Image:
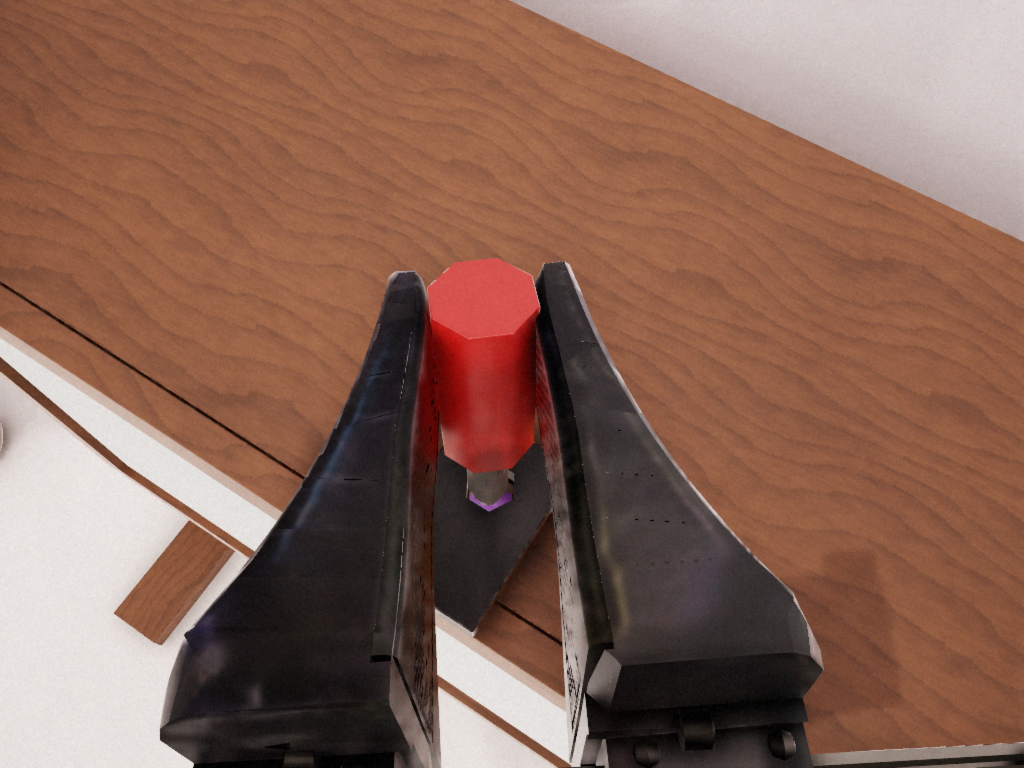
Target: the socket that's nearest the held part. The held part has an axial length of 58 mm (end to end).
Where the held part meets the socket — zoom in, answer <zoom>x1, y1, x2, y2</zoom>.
<zoom>390, 400, 600, 610</zoom>
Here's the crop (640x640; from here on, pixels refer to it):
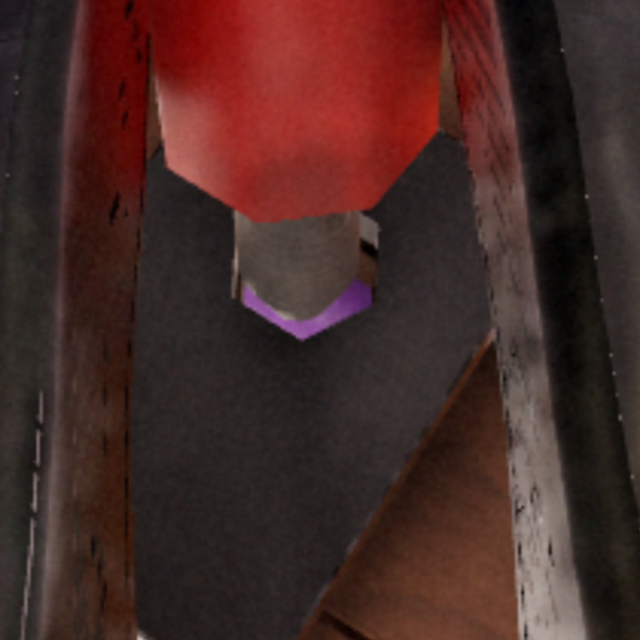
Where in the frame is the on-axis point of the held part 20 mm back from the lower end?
(295, 125)
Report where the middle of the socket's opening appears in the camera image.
(305, 260)
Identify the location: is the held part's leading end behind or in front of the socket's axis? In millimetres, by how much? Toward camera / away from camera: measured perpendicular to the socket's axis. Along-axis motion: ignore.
3.1 mm in front
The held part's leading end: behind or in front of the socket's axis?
in front
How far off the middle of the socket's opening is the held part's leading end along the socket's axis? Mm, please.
2.0 mm
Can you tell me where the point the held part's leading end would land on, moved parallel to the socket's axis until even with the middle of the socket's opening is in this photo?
(299, 304)
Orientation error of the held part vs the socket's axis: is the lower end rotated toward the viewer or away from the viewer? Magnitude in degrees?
13° toward
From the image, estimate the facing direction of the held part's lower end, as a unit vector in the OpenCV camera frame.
[-0.01, 0.62, 0.79]
